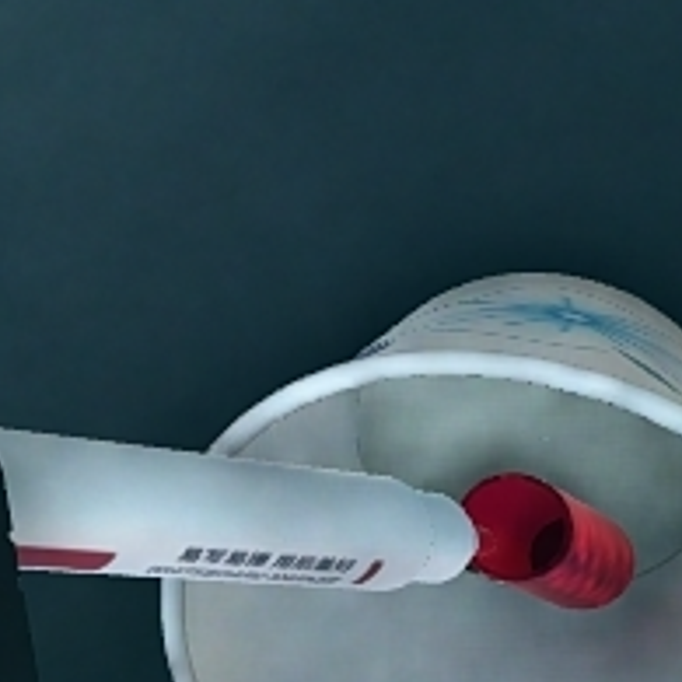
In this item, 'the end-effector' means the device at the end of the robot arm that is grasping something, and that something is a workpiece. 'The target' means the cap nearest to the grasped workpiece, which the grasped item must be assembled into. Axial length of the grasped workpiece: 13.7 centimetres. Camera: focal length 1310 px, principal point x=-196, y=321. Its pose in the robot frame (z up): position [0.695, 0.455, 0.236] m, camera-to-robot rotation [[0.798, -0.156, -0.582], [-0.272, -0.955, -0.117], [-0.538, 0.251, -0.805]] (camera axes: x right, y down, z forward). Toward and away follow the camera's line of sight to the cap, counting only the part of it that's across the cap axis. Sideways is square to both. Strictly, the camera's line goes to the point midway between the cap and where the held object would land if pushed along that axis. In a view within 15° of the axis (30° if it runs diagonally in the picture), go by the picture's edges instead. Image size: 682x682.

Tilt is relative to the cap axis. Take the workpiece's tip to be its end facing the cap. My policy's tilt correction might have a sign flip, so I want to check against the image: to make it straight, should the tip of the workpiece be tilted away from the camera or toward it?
The tip should be tilted away from the camera.

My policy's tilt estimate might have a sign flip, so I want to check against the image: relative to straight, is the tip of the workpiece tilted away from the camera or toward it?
The tip is tilted toward the camera.

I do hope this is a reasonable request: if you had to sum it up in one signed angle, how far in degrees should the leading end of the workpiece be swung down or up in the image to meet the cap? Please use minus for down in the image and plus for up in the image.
-11°

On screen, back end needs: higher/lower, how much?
Higher, 11°

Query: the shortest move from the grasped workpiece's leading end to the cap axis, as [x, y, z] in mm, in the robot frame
[1.3, 2.9, -1.6]

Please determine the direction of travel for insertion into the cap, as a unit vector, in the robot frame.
[0.13, -0.53, -0.84]

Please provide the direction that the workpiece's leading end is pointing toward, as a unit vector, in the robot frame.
[0.34, -0.42, -0.84]

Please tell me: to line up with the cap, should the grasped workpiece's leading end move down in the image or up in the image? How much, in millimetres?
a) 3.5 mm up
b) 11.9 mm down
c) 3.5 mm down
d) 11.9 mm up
a
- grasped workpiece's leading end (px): x=486, y=542
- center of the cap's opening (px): x=511, y=526
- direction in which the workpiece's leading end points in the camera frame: [0.84, 0.14, 0.52]
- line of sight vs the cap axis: 19°
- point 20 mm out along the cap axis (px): x=460, y=501
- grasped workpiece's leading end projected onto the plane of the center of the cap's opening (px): x=504, y=550
